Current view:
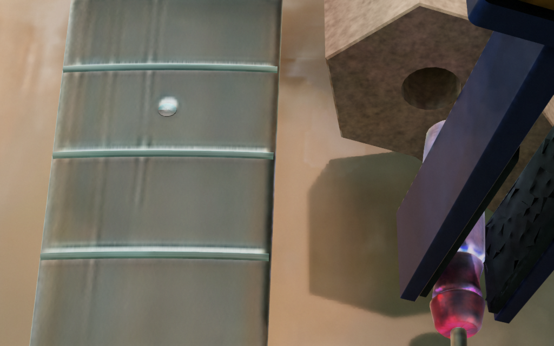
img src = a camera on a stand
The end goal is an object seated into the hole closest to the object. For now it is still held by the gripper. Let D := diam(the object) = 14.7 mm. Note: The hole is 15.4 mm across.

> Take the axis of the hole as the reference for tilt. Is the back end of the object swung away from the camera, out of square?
Yes
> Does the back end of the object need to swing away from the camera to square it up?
No
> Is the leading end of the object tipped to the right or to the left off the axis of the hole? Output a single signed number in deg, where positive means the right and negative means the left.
2.4
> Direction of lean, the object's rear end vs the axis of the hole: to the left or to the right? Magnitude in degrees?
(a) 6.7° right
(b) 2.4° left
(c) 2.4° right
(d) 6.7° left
b
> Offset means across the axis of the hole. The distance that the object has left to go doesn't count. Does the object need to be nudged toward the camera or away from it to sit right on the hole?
Away from it
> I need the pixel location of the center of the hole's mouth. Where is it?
(431, 88)
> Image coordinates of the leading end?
(450, 131)
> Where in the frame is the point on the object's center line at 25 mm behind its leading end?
(454, 214)
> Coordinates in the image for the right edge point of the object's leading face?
(476, 129)
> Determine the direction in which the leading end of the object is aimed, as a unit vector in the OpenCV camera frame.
[0.03, -0.82, 0.57]
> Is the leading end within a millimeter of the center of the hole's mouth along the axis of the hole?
no
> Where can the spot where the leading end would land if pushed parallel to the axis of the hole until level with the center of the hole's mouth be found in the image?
(446, 79)
